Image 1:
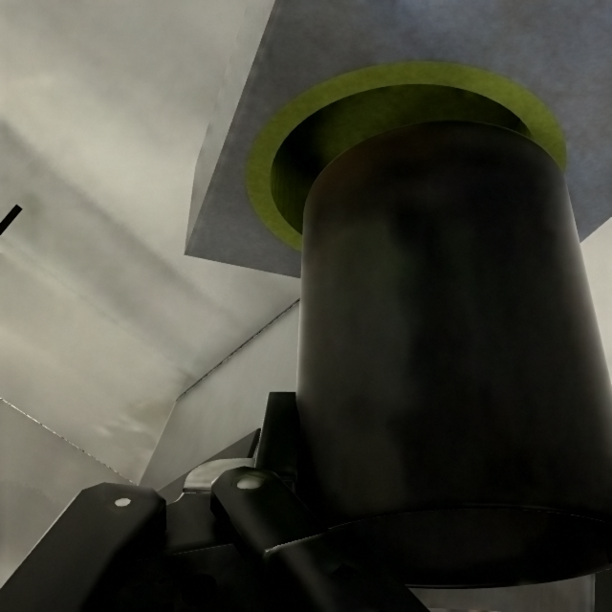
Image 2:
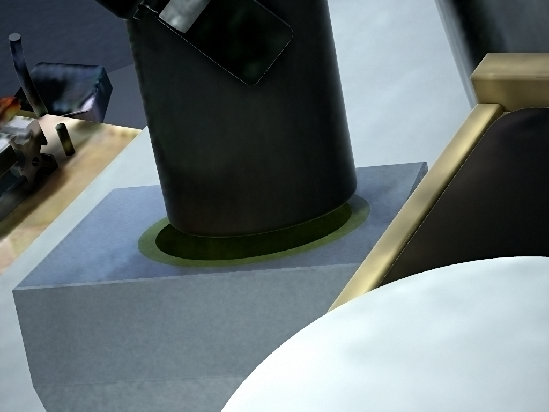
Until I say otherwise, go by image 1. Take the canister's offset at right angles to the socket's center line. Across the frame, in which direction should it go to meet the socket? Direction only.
left
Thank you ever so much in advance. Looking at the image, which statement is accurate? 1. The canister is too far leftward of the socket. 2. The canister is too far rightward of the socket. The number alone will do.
2
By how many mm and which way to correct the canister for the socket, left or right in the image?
6.7 mm left
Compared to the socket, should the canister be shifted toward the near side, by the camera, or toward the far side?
Toward the near side, 6.0 mm.
